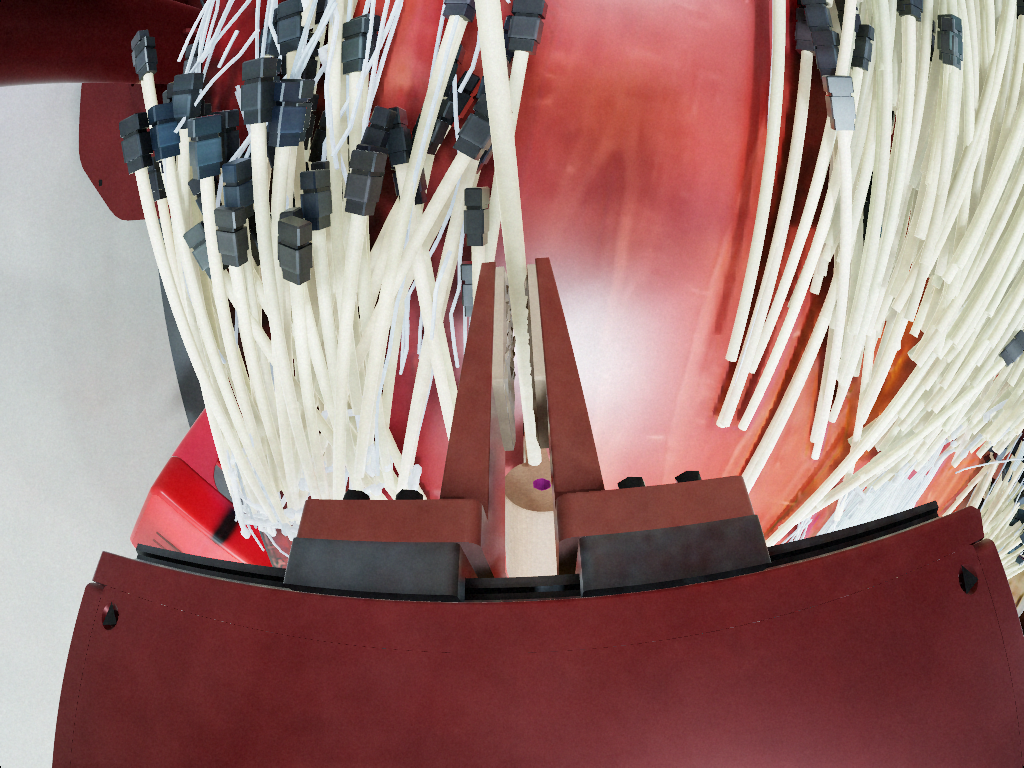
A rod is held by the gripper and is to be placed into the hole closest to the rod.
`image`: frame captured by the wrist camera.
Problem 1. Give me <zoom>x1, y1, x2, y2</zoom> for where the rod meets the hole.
<zoom>480, 380, 610, 510</zoom>
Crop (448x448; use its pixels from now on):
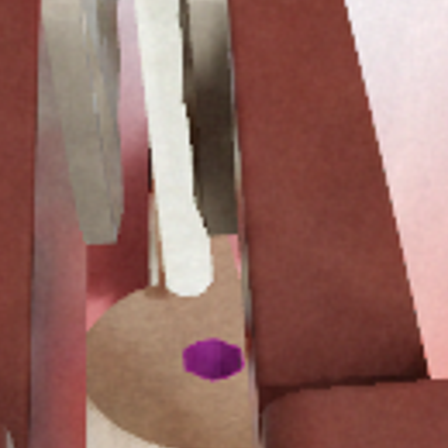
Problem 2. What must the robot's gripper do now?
Swing the rod's rear end 3° right and 15° away from the camera, pivoting on its leading end. Shift the rod 2.8 mm right and 3.4 mm towards the camera. Then guide it straight in.
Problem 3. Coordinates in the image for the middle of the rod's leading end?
[188, 277]
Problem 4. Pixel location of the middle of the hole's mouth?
[213, 359]
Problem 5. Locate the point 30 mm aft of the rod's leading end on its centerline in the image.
[170, 79]
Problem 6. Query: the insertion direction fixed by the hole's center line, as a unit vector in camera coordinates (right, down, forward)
[0.02, 0.88, 0.48]
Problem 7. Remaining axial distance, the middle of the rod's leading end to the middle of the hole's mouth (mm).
8.6 mm
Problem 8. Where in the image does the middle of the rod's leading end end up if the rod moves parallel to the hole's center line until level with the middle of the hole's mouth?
[188, 338]
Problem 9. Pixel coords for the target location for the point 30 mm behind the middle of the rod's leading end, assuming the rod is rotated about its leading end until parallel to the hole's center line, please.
[189, 29]
